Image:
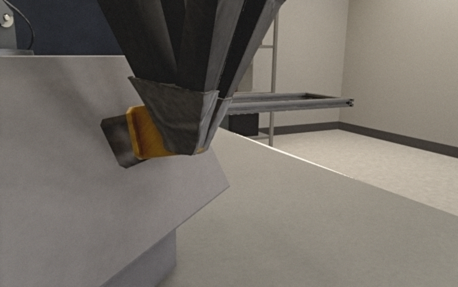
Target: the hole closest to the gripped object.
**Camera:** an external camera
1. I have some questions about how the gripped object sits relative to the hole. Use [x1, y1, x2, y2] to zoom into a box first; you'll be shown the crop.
[70, 50, 220, 200]
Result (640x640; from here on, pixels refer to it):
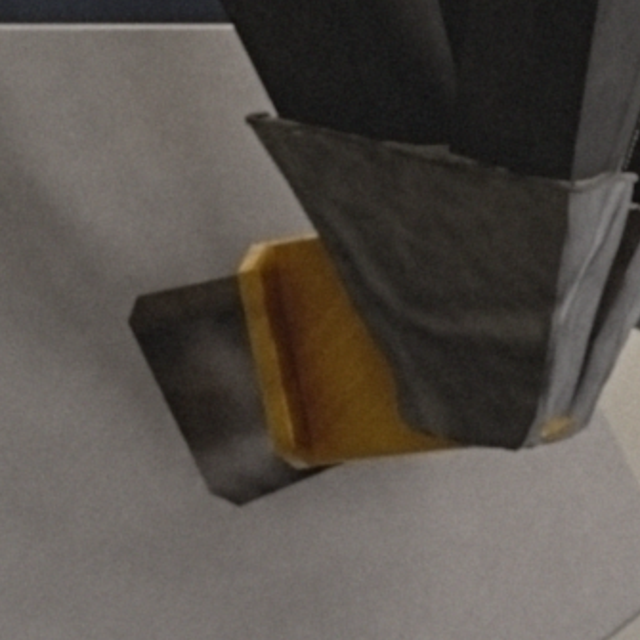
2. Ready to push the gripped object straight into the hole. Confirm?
No. Swing the gripped object's back end 17° up in the image, pivoting on its leading end. Then guide it straight in.
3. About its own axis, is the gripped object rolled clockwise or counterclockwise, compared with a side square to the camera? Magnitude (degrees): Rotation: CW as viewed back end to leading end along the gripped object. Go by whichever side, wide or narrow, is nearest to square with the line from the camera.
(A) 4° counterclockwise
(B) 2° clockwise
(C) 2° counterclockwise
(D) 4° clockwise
A
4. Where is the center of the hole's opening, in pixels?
[298, 367]
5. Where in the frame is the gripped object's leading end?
[366, 332]
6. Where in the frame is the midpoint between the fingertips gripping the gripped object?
[477, 382]
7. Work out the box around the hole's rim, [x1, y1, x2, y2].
[116, 247, 444, 515]
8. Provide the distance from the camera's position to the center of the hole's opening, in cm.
14.6 cm
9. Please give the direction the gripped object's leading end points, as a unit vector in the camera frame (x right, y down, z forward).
[-0.92, 0.11, 0.38]
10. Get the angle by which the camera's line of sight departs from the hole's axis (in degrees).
52°
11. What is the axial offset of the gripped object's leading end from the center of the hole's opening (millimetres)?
8 mm
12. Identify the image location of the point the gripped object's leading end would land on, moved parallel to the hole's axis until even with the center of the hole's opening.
[299, 368]
